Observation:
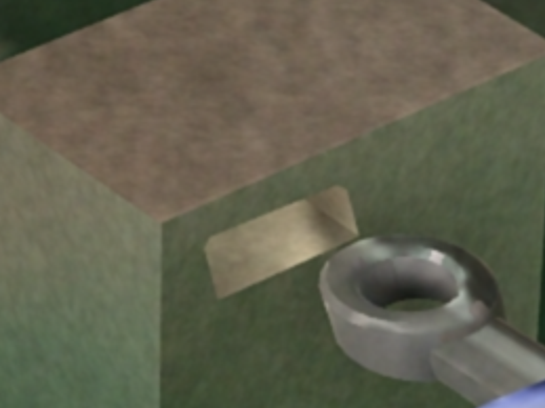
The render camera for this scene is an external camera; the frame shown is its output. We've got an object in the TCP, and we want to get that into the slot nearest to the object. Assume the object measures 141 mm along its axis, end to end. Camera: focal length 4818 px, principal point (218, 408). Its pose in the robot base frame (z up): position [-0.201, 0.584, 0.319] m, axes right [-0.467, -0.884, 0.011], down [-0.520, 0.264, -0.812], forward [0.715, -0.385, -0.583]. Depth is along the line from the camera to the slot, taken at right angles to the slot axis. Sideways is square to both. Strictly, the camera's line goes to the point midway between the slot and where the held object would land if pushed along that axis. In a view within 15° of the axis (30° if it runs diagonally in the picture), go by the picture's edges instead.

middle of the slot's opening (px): (283, 238)
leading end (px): (352, 263)
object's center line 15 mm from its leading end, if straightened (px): (449, 328)
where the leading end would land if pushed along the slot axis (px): (266, 205)

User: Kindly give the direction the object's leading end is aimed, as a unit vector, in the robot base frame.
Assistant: [0.97, 0.22, 0.01]

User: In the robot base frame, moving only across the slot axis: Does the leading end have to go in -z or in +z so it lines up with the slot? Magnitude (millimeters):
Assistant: 5.1 mm -z

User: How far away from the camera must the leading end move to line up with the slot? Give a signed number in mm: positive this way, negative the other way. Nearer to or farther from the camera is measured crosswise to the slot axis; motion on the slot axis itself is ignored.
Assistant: 5.3

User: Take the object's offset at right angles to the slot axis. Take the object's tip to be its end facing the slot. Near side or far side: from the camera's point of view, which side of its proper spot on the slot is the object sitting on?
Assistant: Near side

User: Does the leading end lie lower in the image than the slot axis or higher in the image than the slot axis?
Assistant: higher

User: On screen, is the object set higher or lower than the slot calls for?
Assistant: higher

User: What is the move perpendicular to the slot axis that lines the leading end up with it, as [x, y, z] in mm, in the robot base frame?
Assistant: [0.5, -2.3, -5.1]
